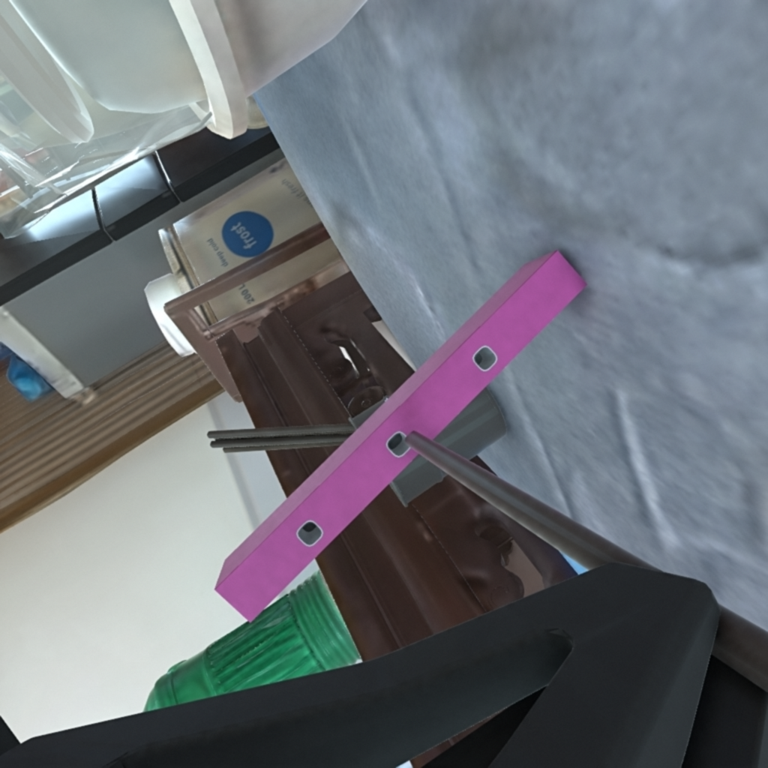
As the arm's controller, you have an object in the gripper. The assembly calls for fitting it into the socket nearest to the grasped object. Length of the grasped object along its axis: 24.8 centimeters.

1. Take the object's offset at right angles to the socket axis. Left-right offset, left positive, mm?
-4 mm
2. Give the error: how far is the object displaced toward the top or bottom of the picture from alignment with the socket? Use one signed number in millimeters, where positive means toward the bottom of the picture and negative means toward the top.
-3 mm
